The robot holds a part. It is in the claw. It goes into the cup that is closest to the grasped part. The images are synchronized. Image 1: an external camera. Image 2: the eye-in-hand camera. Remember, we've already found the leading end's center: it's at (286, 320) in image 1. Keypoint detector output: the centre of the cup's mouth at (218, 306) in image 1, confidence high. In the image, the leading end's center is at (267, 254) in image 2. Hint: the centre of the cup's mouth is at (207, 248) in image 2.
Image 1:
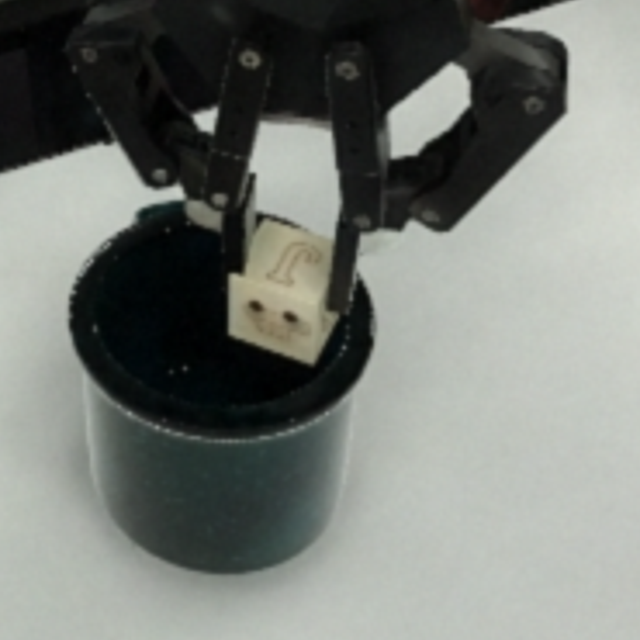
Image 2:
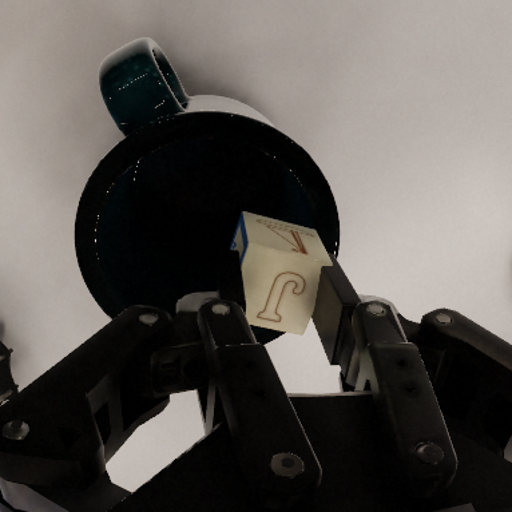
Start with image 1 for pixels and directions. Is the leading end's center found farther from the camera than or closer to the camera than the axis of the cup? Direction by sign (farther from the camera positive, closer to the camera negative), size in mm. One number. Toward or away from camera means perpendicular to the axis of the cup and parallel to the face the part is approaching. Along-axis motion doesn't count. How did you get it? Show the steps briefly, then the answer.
Image 1: leading end at (286, 320), cup at (218, 306)
Image 2: leading end at (267, 254), cup at (207, 248)
Let g be the gap along the axis, d the offset away from image 1's camera, and s the offset to the right in image 1
s ≈ 22.6 mm
In image 1 it looks -3.5 mm out along the axis: 0.68 g + 0.73 d - 0.03 s = -3.5
In image 2 it looks 2.9 mm out along the axis: 0.41 g - 0.91 d - 0.06 s = 2.9
Solving: g = 0.6 mm, d = -4.4 mm
Answer: -4.4
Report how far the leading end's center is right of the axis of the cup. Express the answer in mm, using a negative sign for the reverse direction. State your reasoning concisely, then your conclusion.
Leading end at (286, 320), cup at (218, 306)
Gap along the axis ≈ 0.6 mm
Pushed straight in, it lands at (286, 321)
Its miss has a component of 68.5 px right
Scale that way ≈ 3.03 px/mm
Offset = 68.5 / 3.03 = 22.6 mm
Answer: 22.6
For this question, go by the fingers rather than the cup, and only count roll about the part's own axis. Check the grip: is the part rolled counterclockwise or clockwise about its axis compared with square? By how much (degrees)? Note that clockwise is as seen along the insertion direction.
13 deg clockwise
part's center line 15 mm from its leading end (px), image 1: (288, 290)
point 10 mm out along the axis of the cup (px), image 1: (218, 286)
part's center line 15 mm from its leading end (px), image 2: (272, 272)
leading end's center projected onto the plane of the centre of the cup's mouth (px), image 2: (267, 253)
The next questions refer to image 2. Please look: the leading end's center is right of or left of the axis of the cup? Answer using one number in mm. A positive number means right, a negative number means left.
22.2
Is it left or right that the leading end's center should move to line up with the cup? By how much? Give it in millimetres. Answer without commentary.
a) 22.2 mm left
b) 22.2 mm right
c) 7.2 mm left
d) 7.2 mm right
a
